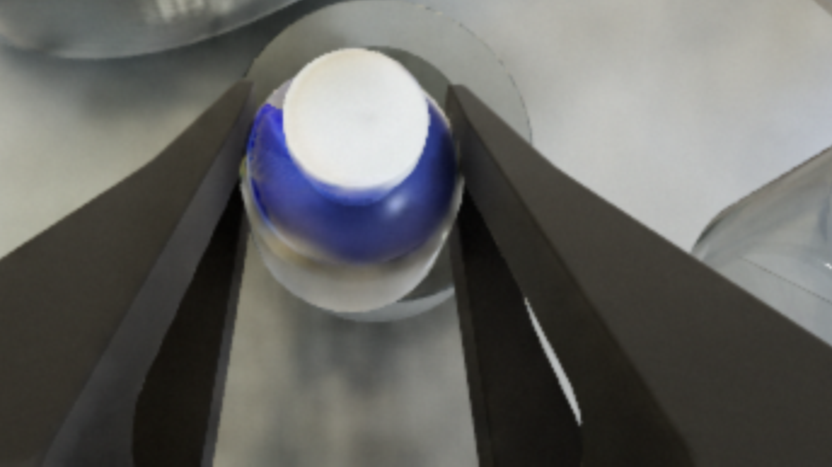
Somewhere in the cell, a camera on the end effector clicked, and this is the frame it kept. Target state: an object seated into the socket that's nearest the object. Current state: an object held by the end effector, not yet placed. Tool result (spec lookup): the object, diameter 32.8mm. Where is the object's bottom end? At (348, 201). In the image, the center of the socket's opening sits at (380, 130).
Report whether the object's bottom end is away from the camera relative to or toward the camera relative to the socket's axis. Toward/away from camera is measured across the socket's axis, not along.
toward
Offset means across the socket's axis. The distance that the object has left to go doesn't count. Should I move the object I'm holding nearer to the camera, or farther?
I should move it farther.
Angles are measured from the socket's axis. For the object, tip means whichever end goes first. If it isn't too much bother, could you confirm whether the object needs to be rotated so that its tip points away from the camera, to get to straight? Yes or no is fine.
Yes
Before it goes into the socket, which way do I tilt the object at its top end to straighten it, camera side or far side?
Camera side
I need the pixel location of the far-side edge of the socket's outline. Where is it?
(393, 47)
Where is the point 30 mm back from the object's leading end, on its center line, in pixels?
(358, 124)
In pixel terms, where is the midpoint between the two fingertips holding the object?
(350, 111)
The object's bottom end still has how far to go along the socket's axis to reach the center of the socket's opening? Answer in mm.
19.6 mm
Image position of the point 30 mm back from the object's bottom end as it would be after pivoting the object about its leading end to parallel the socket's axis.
(355, 142)
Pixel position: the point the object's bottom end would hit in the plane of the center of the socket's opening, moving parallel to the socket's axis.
(345, 227)
